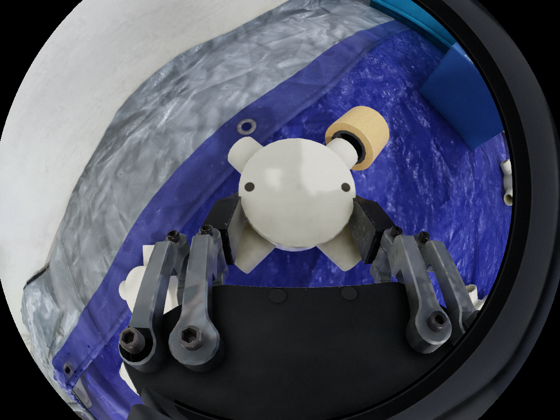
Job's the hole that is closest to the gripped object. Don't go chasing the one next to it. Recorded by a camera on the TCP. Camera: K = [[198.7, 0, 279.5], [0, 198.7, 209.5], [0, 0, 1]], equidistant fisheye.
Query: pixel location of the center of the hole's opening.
(347, 147)
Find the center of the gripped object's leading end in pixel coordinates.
(344, 151)
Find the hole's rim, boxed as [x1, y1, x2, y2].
[334, 133, 362, 161]
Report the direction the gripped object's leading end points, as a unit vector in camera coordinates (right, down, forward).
[0.70, -0.68, 0.20]
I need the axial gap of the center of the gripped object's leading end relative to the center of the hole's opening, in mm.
7
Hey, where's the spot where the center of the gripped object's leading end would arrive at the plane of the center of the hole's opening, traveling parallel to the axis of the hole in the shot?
(348, 146)
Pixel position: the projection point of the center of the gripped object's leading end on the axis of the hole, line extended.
(343, 152)
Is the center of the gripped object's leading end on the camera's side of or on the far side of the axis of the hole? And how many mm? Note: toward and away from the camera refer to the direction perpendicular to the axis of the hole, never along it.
2 mm to the camera's side
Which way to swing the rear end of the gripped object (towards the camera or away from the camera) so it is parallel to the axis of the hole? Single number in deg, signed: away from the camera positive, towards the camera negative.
-7
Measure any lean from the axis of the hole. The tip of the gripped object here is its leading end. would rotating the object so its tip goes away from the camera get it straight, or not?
yes
